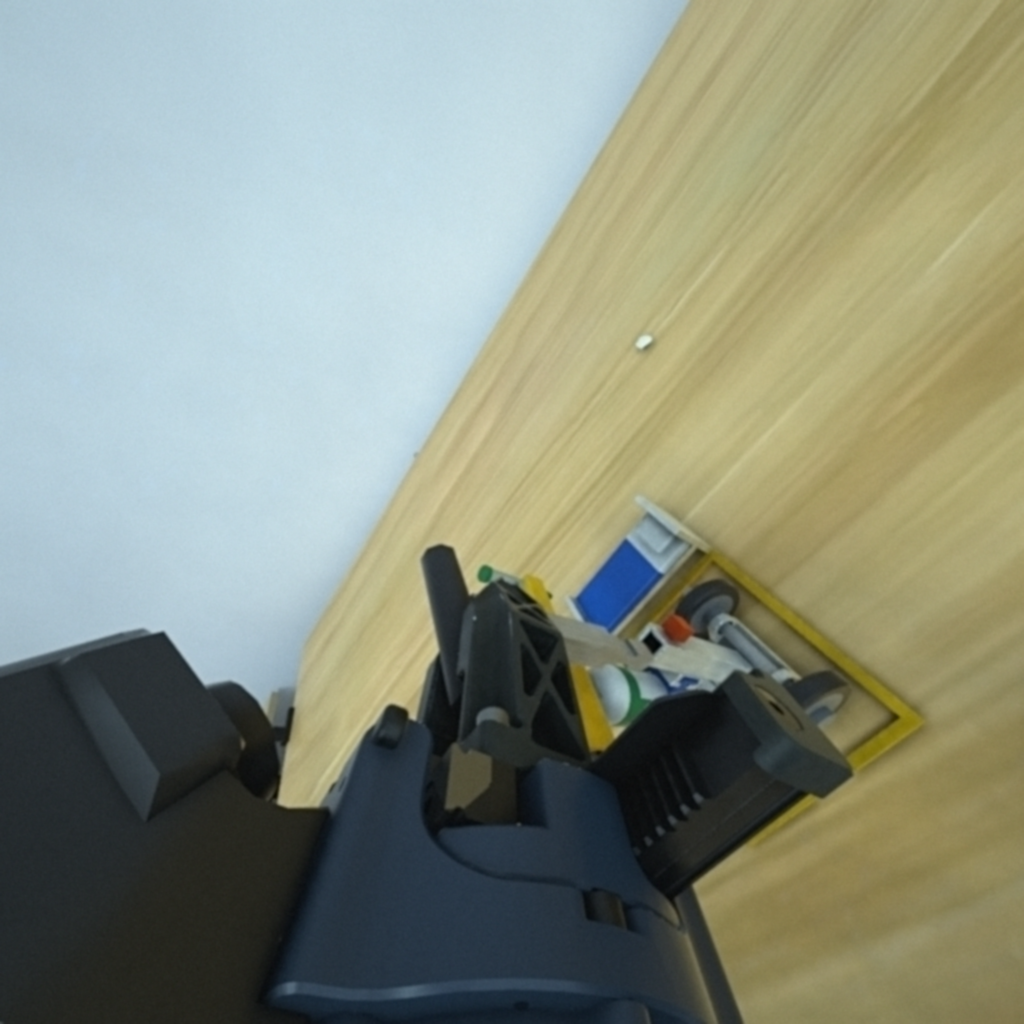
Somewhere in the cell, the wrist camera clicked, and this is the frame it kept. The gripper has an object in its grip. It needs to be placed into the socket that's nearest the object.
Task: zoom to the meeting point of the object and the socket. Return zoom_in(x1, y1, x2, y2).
zoom_in(590, 590, 730, 730)
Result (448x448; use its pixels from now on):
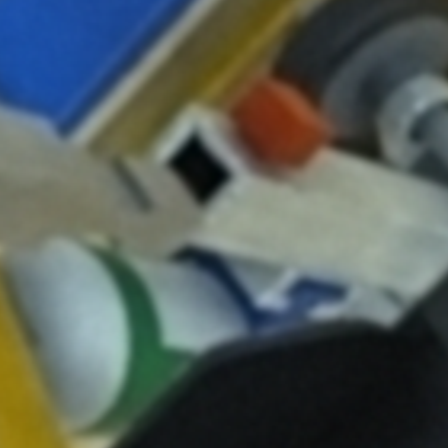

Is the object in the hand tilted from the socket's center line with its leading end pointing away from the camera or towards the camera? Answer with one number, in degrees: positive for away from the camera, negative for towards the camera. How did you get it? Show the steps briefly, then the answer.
Leading end at (181, 215)
30 mm back along its center line: (44, 185)
If it were straight, that would be at (45, 181)
The difference has a component of 0.7 px away from the camera
At about 6.21 px/mm, that's 0.7 / 6.21 = 0.1 mm
Its tail end leans asin(0.1 / 30) = 0° that way
Answer: 0

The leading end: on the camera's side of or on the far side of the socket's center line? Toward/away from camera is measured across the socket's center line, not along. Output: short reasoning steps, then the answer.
Leading end at (181, 215), socket at (188, 171)
Gap along the axis ≈ 13.1 mm
Pushed straight in, it lands at (233, 228)
Its miss has a component of 52.6 px towards the camera
Scale that way ≈ 6.02 px/mm
Offset = 52.6 / 6.02 = 8.7 mm
Answer: camera's side

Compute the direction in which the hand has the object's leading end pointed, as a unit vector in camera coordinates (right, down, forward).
[0.78, 0.33, 0.52]

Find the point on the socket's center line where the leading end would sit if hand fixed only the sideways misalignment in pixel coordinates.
(137, 157)

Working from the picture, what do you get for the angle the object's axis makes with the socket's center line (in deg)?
1°
